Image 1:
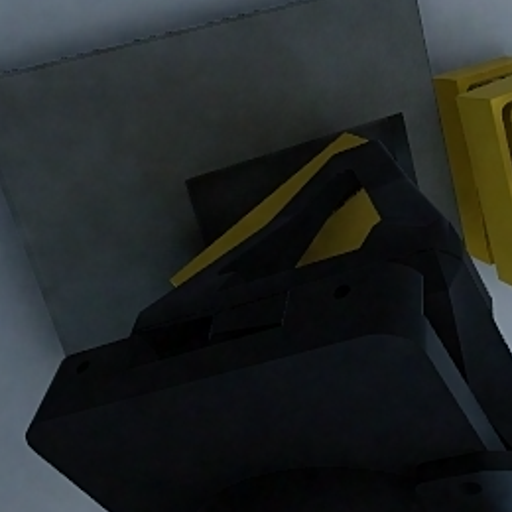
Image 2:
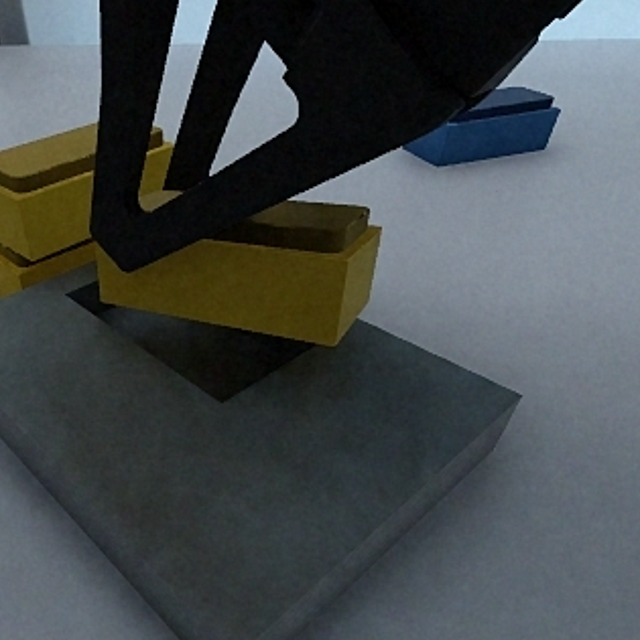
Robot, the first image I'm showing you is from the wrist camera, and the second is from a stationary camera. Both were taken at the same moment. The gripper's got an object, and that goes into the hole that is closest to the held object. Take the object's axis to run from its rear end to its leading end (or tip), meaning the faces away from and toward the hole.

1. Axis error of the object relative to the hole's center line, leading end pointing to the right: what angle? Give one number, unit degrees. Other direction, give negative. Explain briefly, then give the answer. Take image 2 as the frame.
Leading end at x=232, y=302
10 mm back along its center line: x=233, y=264
If it were straight, that would be at x=233, y=267
The difference has a component of 0.6 px to the right
At about 3.96 px/mm, that's 0.6 / 3.96 = 0.2 mm
Its rear end leans asin(0.2 / 10) = 1° that way, so its leading end points to the left
Final answer: -1

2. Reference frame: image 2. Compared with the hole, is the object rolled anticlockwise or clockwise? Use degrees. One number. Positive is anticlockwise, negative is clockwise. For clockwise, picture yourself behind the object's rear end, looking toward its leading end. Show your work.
Across its leading end, its midline runs from x=132, y=285 to x=353, y=322
Matched to the hole, that would run from x=157, y=275 to x=331, y=338
So it's rolled about 21° anticlockwise
Final answer: 21

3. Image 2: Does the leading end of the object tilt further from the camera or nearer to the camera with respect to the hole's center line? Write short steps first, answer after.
If it were straight, the object would be seen about 59° from end-on
It's seen about 70° from end-on
Its rear end leans 70 - 59 = 11° further from the camera, so its leading end points nearer to the camera
Final answer: Nearer

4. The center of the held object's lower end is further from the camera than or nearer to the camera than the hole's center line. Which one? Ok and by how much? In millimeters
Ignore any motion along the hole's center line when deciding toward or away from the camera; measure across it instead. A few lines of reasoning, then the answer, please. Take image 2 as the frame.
Image 2: leading end at x=232, y=302, hole at x=184, y=315
Image 1: leading end at x=289, y=242, hole at x=314, y=202
Let g be the gap along the axis, d the offset away from image 2's camera, and s the offset to the right in image 2
s ≈ 13.2 mm
In image 2 it looks 2.9 mm out along the axis: 0.85 g + 0.53 d - 0.03 s = 2.9
In image 1 it looks -1.0 mm out along the axis: 0.39 g + 0.92 d + 0.03 s = -1.0
Solving: g = 6.6 mm, d = -4.3 mm
Final answer: 4.3 mm nearer

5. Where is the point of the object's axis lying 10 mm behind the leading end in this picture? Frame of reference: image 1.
x=306, y=253

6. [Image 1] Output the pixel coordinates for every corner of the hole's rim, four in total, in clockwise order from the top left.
x=184, y=180, x=402, y=111, x=425, y=222, x=221, y=299

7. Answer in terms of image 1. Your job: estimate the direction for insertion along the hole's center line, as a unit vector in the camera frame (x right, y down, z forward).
[-0.39, -0.17, 0.90]

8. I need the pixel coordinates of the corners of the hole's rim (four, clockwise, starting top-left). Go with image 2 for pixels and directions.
x=64, y=294, x=157, y=254, x=323, y=340, x=221, y=403

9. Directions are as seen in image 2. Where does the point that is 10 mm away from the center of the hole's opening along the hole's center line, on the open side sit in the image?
x=182, y=283

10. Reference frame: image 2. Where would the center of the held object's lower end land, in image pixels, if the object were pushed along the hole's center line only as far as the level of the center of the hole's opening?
x=231, y=323

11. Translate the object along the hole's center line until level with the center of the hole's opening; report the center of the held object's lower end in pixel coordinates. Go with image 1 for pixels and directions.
x=282, y=237

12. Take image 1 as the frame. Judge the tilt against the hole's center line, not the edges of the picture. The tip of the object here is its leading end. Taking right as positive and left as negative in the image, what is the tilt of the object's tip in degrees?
-9°

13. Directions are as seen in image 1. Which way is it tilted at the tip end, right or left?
left

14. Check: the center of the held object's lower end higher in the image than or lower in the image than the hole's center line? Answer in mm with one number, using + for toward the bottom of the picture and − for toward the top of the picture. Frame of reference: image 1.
9.5

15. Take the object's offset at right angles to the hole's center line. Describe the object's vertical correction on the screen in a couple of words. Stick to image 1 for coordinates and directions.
Move it up

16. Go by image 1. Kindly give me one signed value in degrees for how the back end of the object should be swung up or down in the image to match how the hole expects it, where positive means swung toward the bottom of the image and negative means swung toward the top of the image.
-6°

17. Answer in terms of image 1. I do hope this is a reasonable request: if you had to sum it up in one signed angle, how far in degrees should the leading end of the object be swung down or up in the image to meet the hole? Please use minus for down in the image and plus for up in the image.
-6°
